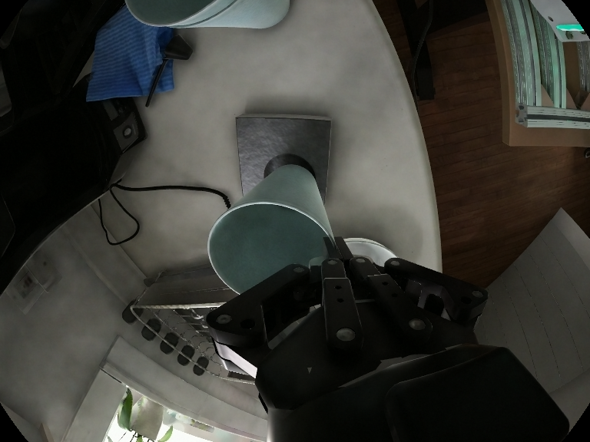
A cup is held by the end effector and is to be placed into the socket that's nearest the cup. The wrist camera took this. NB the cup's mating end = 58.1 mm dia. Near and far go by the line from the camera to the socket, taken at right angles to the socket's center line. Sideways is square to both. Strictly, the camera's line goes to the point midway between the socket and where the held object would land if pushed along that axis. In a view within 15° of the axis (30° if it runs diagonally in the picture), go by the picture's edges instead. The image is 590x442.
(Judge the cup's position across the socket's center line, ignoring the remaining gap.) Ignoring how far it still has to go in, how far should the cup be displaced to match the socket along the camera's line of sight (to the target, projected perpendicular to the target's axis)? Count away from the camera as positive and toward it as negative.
-6.6 mm

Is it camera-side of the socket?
No.

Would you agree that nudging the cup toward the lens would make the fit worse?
No

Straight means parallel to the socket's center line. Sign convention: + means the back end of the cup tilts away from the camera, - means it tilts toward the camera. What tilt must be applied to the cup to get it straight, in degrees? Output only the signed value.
+7.2

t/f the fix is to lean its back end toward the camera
false

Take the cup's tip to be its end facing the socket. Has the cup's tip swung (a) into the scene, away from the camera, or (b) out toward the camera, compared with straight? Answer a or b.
a

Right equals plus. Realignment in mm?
-7.2 mm

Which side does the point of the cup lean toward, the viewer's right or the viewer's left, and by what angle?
The viewer's left, 2.8°

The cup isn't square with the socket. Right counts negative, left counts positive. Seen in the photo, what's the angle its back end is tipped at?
-2.8°
